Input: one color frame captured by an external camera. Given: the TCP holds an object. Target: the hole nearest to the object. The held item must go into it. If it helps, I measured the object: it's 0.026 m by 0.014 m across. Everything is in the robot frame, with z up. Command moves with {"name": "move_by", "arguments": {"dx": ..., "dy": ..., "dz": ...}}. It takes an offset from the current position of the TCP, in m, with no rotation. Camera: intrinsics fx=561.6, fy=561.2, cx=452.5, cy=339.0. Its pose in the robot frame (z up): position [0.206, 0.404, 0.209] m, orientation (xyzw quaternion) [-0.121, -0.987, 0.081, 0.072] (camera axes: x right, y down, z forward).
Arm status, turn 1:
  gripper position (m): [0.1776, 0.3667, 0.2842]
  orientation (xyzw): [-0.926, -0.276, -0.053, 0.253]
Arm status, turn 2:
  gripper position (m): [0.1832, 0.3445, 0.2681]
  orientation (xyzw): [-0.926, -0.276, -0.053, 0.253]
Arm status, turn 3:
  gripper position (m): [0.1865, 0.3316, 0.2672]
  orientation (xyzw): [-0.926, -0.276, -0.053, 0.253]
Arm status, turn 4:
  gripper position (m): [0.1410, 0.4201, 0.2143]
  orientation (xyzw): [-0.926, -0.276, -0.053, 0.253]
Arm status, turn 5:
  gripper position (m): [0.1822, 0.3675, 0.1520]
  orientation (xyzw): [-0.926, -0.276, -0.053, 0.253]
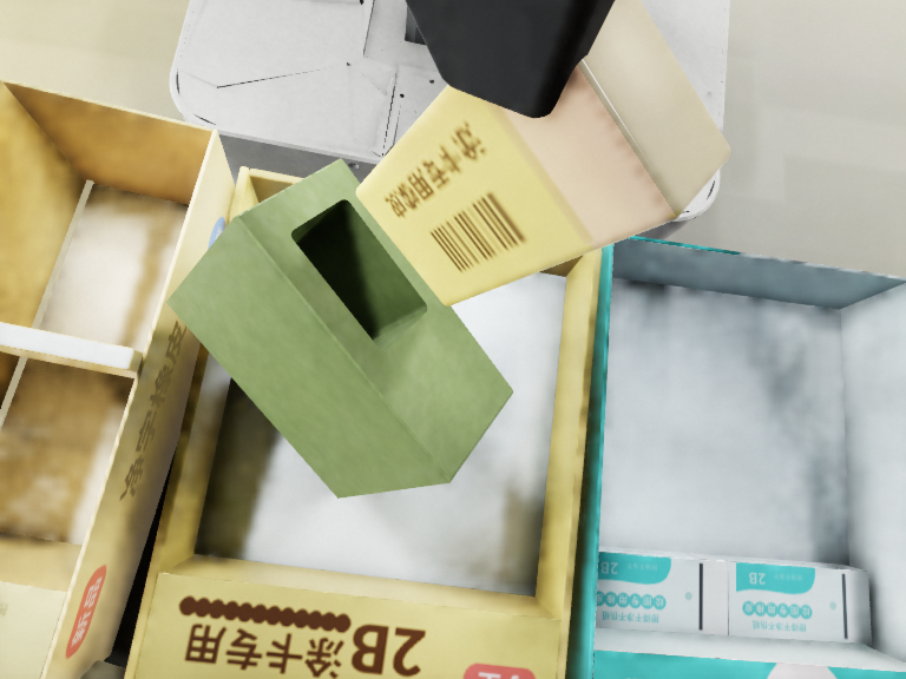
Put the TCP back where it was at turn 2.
{"name": "move_by", "arguments": {"dx": 0.0010, "dy": -0.0230, "dz": 0.1161}}
